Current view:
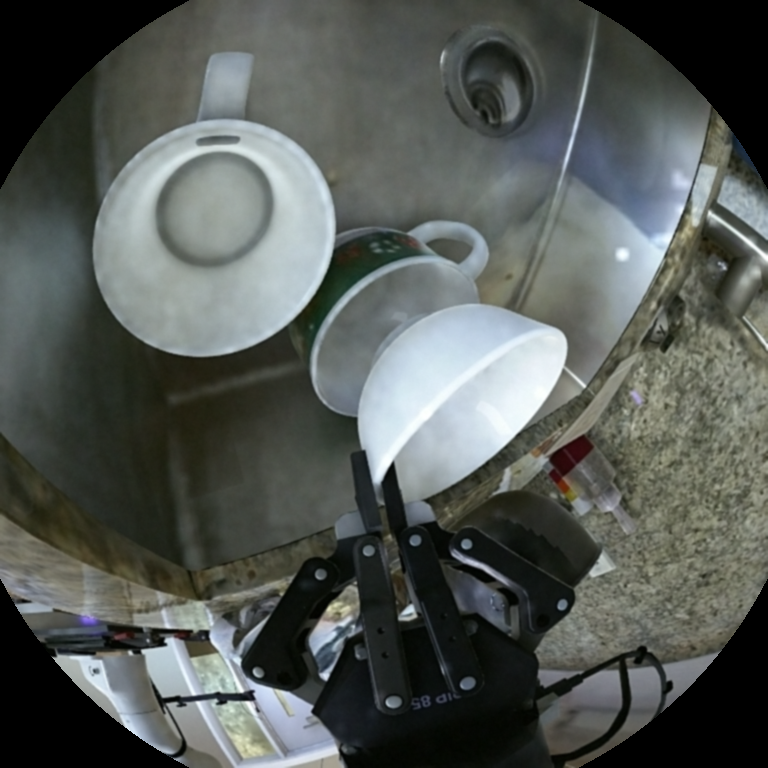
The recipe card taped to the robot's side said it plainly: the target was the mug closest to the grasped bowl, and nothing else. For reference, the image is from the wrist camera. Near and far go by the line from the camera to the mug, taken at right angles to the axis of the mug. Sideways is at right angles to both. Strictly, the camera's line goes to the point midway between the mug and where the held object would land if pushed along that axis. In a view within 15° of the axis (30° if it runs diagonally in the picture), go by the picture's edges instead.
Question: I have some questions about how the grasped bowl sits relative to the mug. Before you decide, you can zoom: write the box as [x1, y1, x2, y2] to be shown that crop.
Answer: [270, 190, 540, 460]
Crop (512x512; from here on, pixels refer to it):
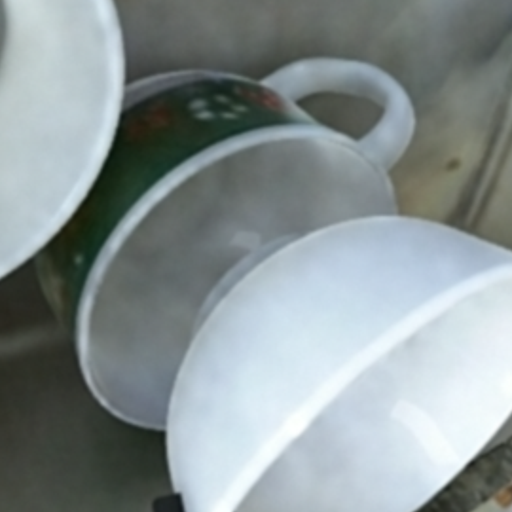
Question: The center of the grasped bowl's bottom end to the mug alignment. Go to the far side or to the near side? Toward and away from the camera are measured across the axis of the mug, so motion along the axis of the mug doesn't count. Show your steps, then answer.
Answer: Leading end at [275, 314], mug at [258, 303]
Gap along the axis ≈ 3.3 mm
Pushed straight in, it lands at [269, 308]
Its miss has a component of 11.0 px to the far side
Scale that way ≈ 1.85 px/mm
Offset = 11.0 / 1.85 = 5.9 mm
So: near side
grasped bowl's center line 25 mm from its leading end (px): [320, 364]
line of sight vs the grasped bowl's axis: 54°
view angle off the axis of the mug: 53°
